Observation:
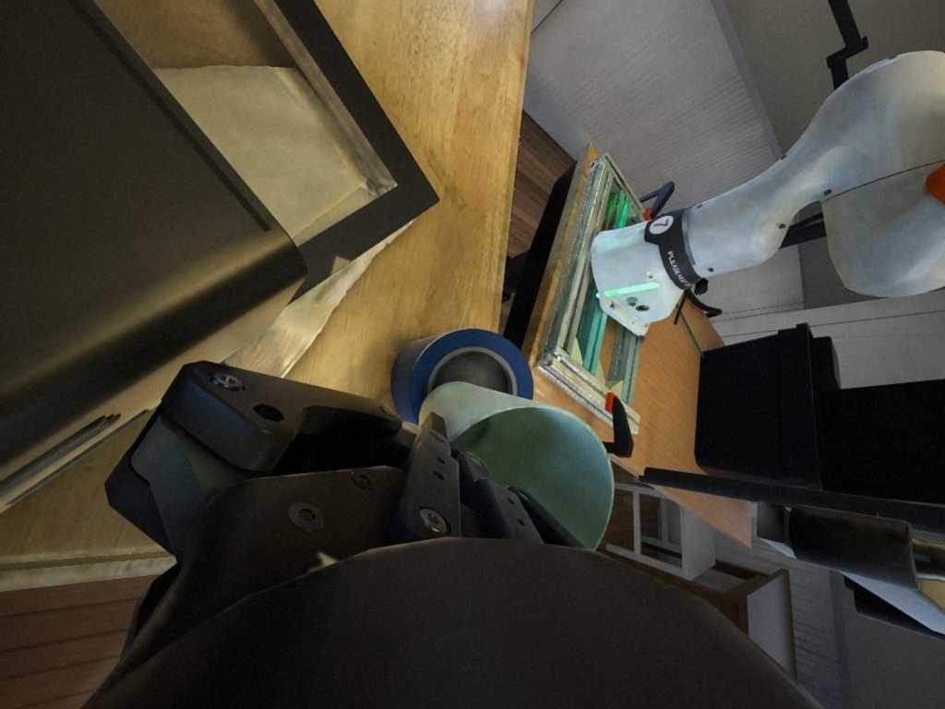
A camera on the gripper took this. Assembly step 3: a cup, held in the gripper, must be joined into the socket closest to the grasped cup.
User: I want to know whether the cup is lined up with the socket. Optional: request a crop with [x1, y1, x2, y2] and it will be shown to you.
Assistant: [380, 270, 600, 490]
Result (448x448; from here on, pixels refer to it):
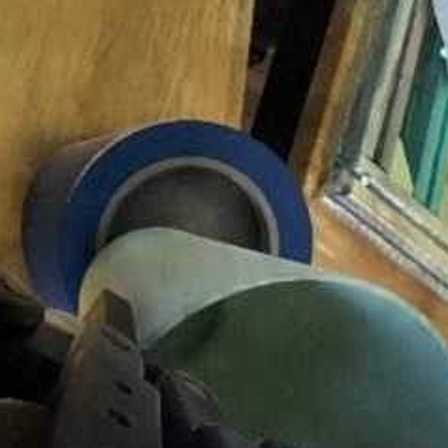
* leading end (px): (152, 298)
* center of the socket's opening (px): (188, 248)
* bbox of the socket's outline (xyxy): [104, 165, 270, 329]
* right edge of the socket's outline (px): (270, 246)
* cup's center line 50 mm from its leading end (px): (187, 345)
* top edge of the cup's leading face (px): (152, 226)

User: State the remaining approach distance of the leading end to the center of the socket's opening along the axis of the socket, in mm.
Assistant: Hard to tell when looking along the axis: roughly 2 to 30 mm. A side view would settle it.
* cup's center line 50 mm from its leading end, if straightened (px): (164, 342)
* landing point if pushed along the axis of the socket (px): (151, 293)

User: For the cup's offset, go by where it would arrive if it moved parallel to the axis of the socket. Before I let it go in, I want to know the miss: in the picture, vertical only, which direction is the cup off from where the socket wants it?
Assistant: Down

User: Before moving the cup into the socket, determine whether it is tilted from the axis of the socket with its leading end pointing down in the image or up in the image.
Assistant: up

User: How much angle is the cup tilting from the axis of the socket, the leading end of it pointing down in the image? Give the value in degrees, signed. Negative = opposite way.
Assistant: -2
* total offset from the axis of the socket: 23 mm
